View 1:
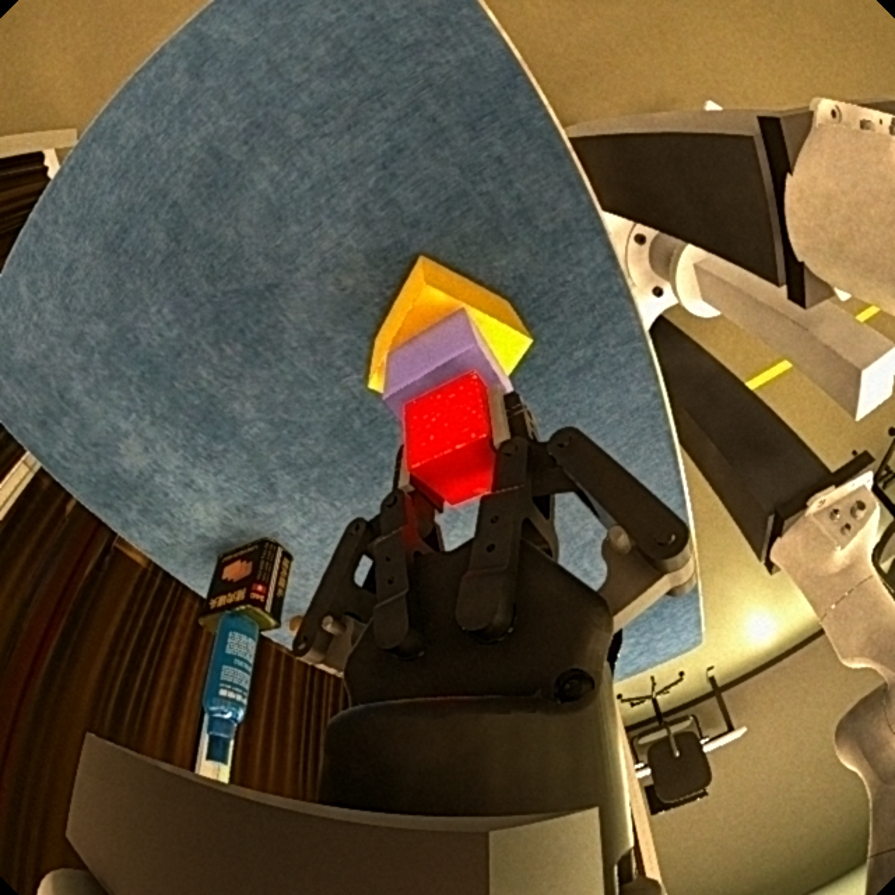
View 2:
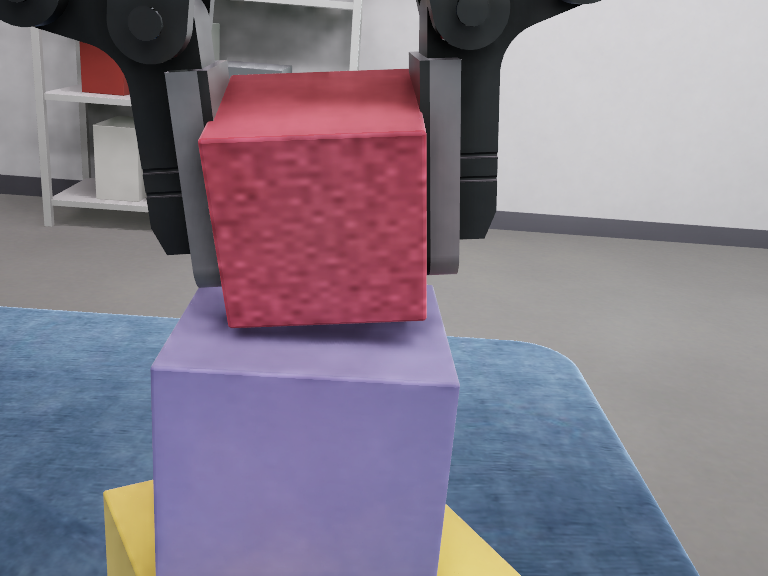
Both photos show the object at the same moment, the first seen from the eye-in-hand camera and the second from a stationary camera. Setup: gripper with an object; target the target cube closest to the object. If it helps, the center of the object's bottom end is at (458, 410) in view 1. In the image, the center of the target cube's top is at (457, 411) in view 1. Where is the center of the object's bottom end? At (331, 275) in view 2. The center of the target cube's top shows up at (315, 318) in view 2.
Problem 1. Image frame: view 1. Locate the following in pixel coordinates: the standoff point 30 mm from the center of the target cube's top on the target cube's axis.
(464, 451)
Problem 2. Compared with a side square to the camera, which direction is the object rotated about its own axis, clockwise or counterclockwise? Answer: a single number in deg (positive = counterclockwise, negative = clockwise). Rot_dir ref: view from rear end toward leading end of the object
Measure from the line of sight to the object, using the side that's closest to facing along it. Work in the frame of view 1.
23
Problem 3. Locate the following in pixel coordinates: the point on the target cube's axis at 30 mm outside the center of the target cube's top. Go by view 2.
(323, 161)
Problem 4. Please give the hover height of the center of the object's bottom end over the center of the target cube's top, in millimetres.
7.3 mm
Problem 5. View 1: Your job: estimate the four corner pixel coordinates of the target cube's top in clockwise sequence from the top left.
(381, 399), (477, 342), (527, 423), (440, 469)
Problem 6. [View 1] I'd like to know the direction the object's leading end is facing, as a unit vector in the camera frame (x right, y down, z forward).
[-0.09, -0.78, 0.62]
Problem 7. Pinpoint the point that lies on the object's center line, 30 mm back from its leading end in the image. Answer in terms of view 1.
(466, 465)
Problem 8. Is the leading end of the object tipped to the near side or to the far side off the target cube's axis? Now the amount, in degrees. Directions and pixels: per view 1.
near side, 14°
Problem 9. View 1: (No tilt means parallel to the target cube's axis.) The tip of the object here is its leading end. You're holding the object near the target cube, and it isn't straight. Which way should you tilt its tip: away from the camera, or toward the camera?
away
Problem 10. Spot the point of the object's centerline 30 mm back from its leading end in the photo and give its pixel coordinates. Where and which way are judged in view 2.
(319, 126)
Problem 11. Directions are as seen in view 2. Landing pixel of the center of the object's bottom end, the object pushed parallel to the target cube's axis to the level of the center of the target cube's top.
(329, 310)
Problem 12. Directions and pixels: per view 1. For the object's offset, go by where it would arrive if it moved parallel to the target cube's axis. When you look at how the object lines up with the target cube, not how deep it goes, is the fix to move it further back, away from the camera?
Yes
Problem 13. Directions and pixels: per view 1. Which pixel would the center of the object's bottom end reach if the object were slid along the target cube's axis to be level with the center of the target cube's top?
(456, 401)
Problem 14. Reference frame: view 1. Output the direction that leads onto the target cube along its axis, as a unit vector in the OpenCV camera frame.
[-0.08, -0.61, 0.79]
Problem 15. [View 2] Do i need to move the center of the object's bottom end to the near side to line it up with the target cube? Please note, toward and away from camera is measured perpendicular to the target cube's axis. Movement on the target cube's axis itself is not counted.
yes
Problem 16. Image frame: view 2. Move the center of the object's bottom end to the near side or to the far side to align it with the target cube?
near side
